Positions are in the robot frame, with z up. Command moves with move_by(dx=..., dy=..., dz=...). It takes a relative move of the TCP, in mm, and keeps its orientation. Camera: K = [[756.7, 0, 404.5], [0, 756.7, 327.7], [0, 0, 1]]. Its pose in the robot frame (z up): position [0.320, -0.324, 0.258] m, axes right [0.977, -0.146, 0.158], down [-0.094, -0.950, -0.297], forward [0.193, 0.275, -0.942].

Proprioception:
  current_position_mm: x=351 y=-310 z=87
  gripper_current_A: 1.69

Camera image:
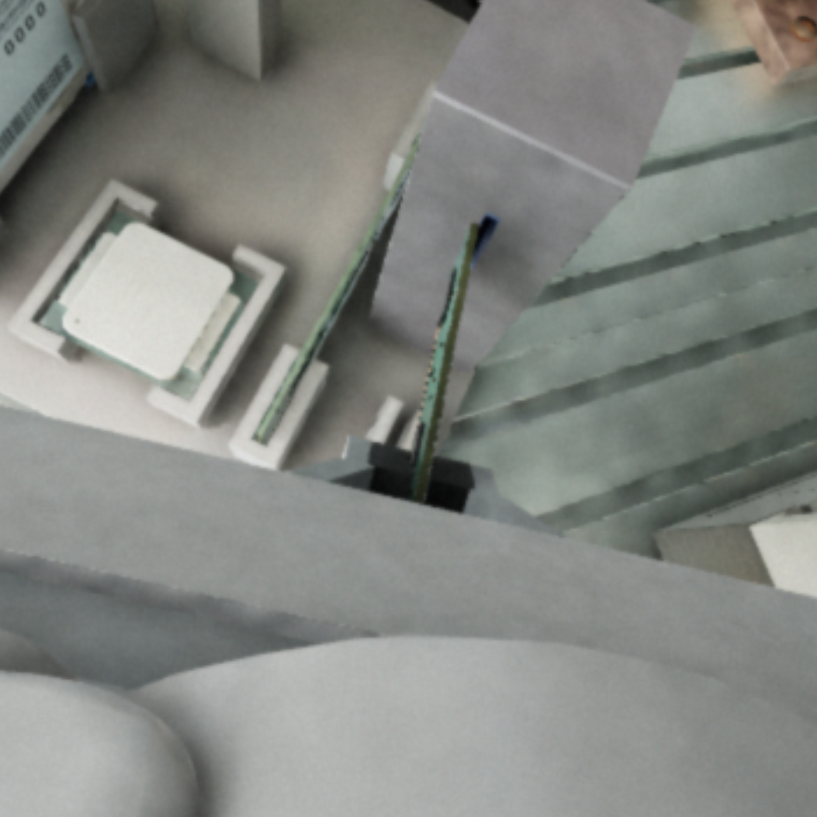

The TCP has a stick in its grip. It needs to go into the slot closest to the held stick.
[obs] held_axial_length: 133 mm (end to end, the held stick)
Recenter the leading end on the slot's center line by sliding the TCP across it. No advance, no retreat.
move_by(dx=2, dy=-1, dz=-3)
